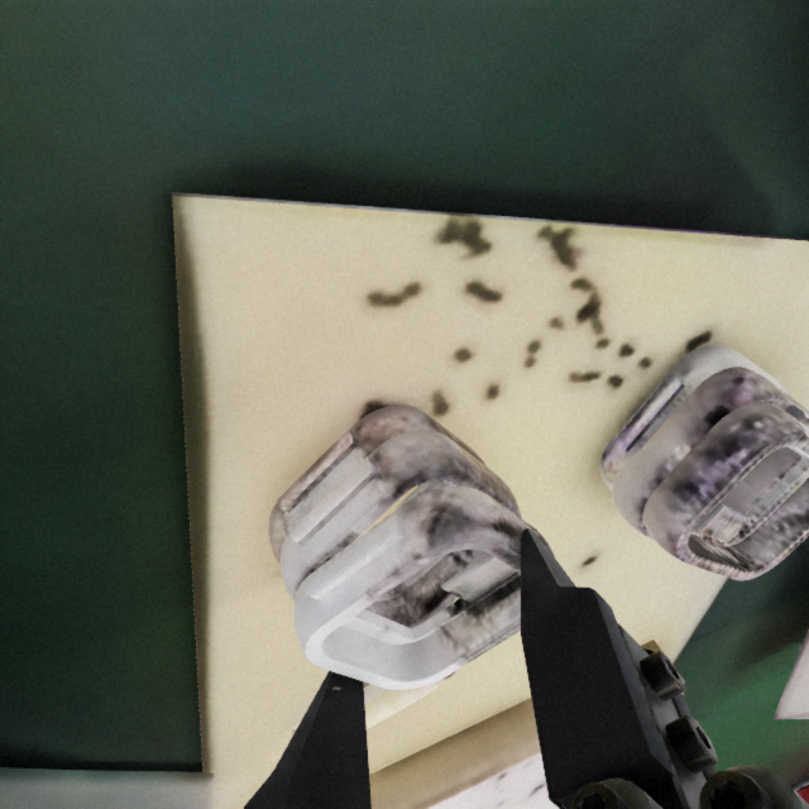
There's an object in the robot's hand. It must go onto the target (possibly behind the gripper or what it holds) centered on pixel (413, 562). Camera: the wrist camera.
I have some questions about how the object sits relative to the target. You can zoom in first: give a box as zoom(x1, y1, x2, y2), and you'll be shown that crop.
zoom(170, 339, 640, 809)
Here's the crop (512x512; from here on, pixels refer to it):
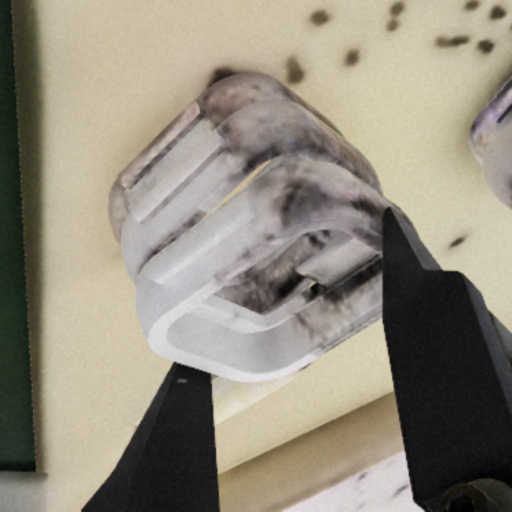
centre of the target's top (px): (265,243)
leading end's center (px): (275,257)
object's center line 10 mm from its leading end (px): (288,302)
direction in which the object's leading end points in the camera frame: [-0.22, -0.63, 0.74]
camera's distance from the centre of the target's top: 14.1 cm
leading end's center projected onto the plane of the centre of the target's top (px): (269,242)
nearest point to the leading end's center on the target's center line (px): (271,258)
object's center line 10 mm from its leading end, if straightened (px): (294,298)
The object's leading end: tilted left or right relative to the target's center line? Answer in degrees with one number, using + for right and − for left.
7
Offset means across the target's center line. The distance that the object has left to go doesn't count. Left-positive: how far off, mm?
-1 mm
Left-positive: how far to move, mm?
1 mm
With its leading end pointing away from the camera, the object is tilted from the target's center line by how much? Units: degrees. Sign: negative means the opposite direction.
-3
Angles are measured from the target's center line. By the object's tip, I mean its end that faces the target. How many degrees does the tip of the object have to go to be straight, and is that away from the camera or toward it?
3°, away from the camera
